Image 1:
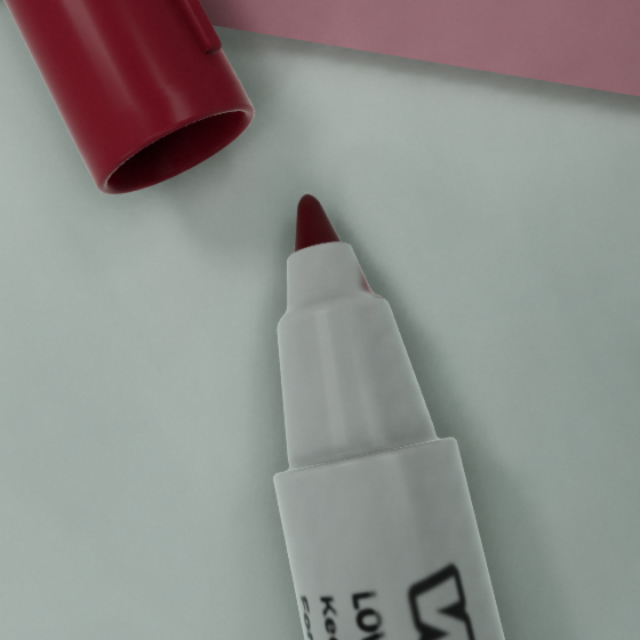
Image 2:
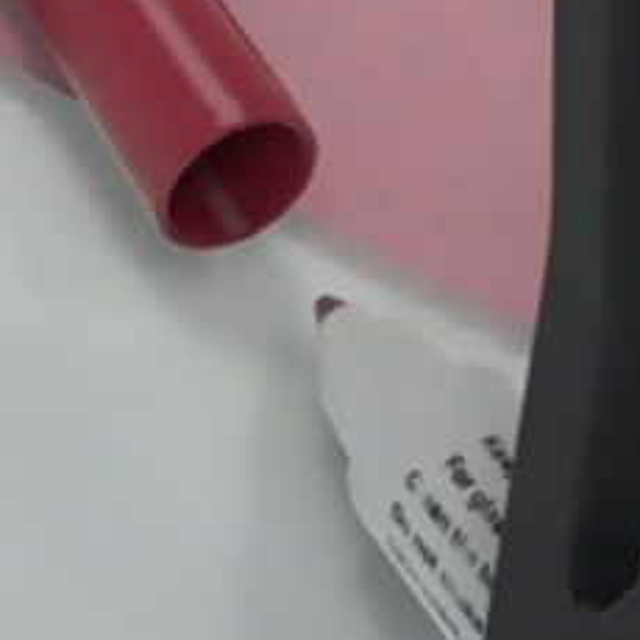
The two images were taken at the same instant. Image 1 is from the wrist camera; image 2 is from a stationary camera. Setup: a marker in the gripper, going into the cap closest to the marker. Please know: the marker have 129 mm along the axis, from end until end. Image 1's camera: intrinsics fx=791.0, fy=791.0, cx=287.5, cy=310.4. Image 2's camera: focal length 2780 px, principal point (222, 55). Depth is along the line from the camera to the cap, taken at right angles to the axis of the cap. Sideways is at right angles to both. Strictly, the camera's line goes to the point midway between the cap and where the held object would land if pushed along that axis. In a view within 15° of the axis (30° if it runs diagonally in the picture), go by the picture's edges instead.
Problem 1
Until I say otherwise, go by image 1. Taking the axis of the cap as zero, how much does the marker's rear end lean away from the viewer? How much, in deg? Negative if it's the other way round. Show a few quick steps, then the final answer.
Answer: If it were straight, the marker would be seen about 83° from end-on
It's seen about 71° from end-on
Its rear end leans 83 - 71 = 12° toward the viewer, so its leading end points away from the viewer
Answer: -12
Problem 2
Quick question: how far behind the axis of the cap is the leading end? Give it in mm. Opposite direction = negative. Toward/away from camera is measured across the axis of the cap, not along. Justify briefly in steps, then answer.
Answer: Image 1: leading end at (305, 191), cap at (179, 153)
Image 2: leading end at (319, 298), cap at (239, 185)
Let g be the gap along the axis, d the offset away from image 1's camera, and s the offset to the right in image 1
s ≈ 8.7 mm
In image 1 it looks 8.4 mm out along the axis: 0.97 g + 0.24 d - 0.01 s = 8.4
In image 2 it looks 0.2 mm across the axis (right is positive): -0.87 d + 0.49 s = 0.2
Solving: g = 7.6 mm, d = 4.7 mm
Answer: 4.7
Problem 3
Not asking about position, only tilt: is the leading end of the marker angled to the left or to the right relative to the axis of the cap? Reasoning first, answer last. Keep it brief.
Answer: Leading end at (305, 191)
30 mm back along its center line: (375, 512)
If it were straight, that would be at (453, 473)
The difference has a component of 87.4 px to the left
At about 11.05 px/mm, that's 87.4 / 11.05 = 7.9 mm
Its rear end leans asin(7.9 / 30) = 15° that way, so its leading end points to the right
Answer: Right
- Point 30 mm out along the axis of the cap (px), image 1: (335, 452)
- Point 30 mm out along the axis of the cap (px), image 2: (414, 441)
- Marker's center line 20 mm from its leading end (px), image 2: (415, 419)
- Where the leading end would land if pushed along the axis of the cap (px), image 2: (278, 237)
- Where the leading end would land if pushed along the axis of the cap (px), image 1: (268, 119)
